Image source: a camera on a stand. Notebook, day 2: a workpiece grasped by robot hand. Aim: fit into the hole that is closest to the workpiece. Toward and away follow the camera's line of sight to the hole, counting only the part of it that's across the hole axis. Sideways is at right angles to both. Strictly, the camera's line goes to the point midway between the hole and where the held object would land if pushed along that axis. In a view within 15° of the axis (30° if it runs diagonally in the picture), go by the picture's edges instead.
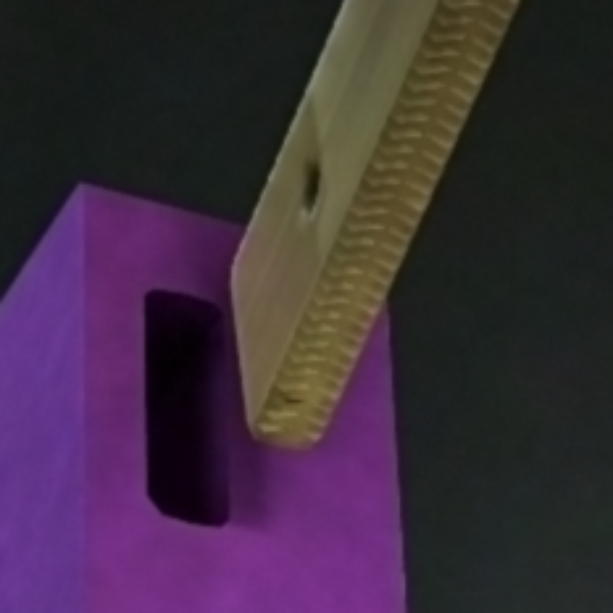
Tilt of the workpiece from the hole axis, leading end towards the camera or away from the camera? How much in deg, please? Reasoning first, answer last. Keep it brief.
If it were straight, the workpiece would be seen about 44° from end-on
It's seen about 52° from end-on
Its tail end leans 52 - 44 = 8° away from the camera, so its leading end points towards the camera
So: Towards, 8°
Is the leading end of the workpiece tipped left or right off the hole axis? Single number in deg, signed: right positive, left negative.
10
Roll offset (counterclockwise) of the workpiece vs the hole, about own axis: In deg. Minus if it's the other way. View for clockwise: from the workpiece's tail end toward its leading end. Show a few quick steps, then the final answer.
Across its leading end, its midline runs from [233, 362] to [299, 375]
Matched to the hole, that would run from [233, 363] to [299, 375]
So it's rolled about 1° clockwise
So: -1
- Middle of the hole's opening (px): [186, 405]
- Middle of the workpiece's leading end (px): [266, 369]
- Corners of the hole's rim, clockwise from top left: [143, 282], [223, 303], [230, 532], [147, 513]
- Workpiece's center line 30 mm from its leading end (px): [388, 110]
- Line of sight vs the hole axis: 42°
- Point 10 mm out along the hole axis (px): [233, 344]
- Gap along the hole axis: 8.5 mm
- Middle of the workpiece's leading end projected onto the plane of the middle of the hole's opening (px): [226, 420]
